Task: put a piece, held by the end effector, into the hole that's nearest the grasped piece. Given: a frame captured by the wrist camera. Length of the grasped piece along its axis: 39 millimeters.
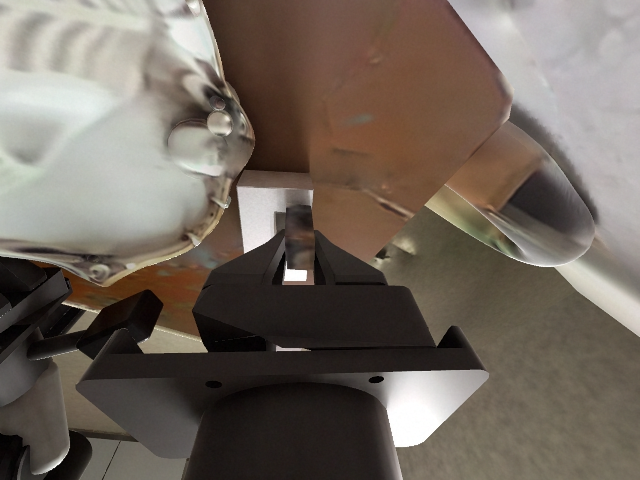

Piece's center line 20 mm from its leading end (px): (299, 235)
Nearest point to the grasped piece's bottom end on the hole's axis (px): (288, 231)

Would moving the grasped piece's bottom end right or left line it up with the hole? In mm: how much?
8 mm left

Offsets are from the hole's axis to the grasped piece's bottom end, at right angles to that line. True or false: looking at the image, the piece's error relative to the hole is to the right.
True
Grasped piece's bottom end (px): (298, 221)

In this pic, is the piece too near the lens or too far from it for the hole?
Too near
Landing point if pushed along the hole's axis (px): (298, 220)

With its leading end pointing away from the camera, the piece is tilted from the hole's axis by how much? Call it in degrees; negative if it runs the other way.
1.9
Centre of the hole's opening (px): (288, 230)
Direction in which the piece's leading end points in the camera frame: [-0.11, -0.53, 0.84]
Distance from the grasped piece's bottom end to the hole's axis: 12 mm
